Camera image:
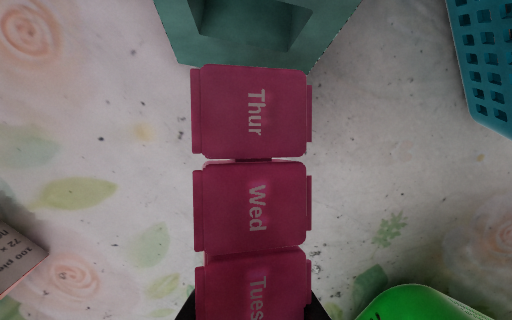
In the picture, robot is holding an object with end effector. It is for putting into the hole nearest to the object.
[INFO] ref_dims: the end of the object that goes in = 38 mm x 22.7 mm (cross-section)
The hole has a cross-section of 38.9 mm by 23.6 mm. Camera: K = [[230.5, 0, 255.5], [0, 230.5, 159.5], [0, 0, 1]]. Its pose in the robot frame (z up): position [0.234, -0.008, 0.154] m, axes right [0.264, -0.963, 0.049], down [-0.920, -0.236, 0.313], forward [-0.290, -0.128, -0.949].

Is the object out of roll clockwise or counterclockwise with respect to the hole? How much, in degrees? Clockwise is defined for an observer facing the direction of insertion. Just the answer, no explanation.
Clockwise, 7°

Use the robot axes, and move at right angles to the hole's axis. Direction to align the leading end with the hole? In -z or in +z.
+z

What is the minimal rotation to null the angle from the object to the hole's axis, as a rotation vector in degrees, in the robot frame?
[-5, 8, -9]

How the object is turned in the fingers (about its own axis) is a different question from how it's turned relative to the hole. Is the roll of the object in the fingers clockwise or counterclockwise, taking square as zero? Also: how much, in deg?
Clockwise, 12°

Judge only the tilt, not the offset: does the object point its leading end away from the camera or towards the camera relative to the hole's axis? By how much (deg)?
Towards, 9°

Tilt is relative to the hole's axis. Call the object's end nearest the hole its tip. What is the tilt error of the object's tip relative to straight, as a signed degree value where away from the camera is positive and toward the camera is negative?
-9°

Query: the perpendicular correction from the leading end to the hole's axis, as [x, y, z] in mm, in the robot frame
[1.5, 3.9, 4.0]

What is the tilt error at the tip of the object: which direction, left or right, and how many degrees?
Left, 10°

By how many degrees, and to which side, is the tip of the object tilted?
10° to the left

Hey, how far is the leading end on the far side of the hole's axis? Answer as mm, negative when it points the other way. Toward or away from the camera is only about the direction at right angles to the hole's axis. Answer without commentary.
4.4

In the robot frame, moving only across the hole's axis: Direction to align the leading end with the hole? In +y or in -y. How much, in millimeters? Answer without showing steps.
+y, 3.9 mm
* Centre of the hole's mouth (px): [245, 22]
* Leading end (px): [248, 77]
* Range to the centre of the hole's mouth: 8.9 cm
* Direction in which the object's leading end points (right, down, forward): [-0.01, -1.00, -0.05]
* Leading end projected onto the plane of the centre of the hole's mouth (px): [255, 33]
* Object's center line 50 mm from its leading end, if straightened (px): [226, 224]
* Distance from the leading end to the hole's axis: 5.8 mm
